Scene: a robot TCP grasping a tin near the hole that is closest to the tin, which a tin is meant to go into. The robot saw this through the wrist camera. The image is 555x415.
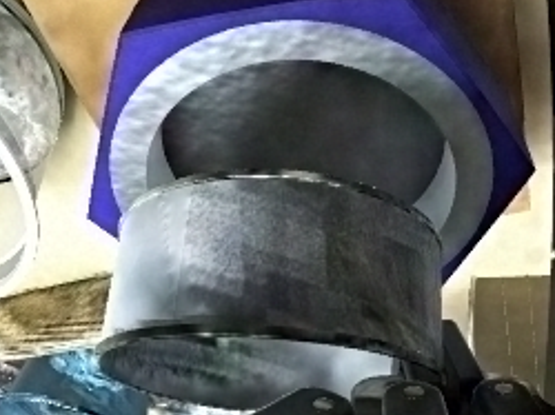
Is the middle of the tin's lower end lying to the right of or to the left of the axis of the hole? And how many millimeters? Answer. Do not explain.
4 mm left
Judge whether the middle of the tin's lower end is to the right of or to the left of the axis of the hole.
left
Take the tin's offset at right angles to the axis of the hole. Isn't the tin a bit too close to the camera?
No
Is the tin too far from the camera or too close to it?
Too far from the camera, by 4 mm.
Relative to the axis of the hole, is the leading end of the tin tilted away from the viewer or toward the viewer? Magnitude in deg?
18° toward
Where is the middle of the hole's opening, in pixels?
(299, 194)
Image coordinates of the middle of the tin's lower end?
(279, 251)
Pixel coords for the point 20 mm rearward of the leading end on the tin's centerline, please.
(274, 324)
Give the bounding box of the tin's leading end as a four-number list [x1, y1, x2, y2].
[118, 166, 442, 304]
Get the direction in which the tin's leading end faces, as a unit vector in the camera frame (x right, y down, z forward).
[0.06, -0.92, 0.39]
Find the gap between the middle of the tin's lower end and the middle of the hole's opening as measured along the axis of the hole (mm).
18
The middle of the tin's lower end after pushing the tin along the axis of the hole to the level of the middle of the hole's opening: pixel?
(283, 203)
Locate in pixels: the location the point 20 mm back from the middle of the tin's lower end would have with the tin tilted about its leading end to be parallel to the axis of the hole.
(275, 312)
